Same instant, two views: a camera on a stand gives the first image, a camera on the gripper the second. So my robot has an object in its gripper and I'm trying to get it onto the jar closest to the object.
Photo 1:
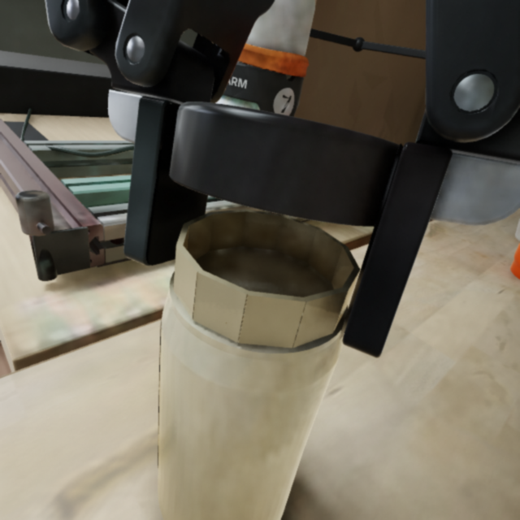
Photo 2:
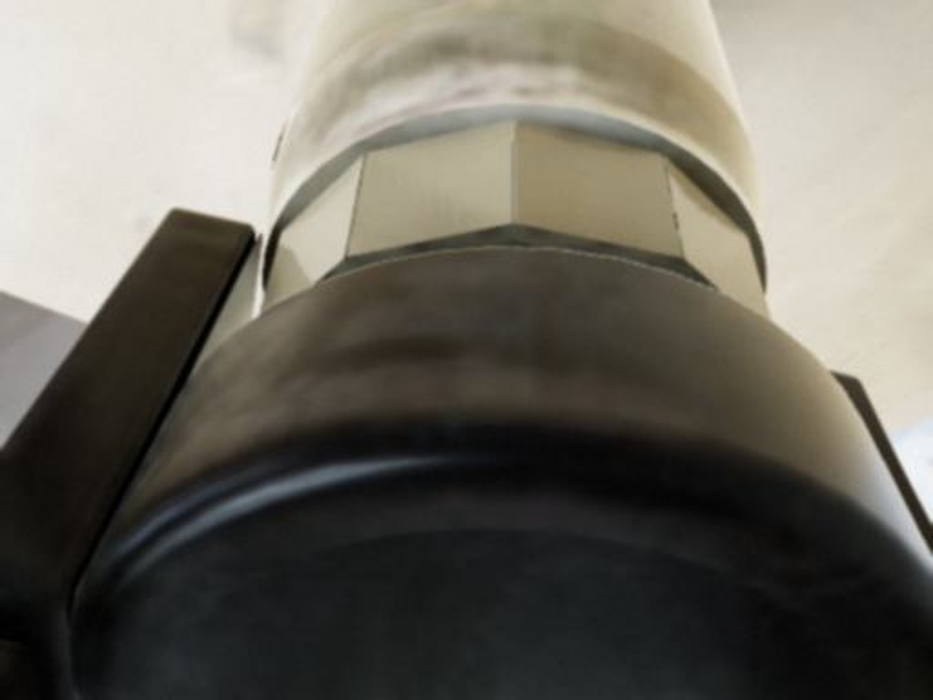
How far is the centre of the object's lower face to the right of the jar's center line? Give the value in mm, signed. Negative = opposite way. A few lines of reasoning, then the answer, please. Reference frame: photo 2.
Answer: Leading end at x=506, y=541, jar at x=507, y=427
Gap along the axis ≈ 11.2 mm
Pushed straight on, it lands at x=506, y=412
Its miss has a component of 1.3 px to the left
Scale that way ≈ 12.44 px/mm
Offset = 1.3 / 12.44 = 0.1 mm
Answer: -0.1
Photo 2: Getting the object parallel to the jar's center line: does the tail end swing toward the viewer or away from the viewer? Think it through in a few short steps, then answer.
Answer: If it were straight, the object would be seen about 63° from end-on
It's seen about 50° from end-on
Its tail end leans 63 - 50 = 13° toward the viewer, so its leading end points away from the viewer
Answer: Away
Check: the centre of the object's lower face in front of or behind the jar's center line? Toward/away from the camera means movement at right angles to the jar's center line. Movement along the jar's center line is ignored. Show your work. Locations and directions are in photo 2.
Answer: Photo 2: leading end at x=506, y=541, jar at x=507, y=427
Photo 1: leading end at x=279, y=198, jar at x=269, y=246
Let g be the gap along the axis, d the offset away from photo 2's camera, and s the offset to the right in photo 2
s ≈ -0.1 mm
In photo 2 it looks 8.0 mm out along the axis: 0.82 g + 0.58 d = 8.0
In photo 1 it looks 11.0 mm out along the axis: 0.89 g - 0.45 d - 0.04 s = 11.0
Solving: g = 11.3 mm, d = -2.1 mm
Answer: In front
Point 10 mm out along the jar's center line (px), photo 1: x=277, y=206
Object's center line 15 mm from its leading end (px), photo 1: x=295, y=129
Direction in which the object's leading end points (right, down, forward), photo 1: [-0.21, 0.94, 0.28]
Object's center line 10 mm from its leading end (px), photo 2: x=505, y=670
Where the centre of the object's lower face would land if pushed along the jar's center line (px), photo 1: x=270, y=242
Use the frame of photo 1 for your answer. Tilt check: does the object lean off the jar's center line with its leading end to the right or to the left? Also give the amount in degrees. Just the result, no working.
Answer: Left, 1°
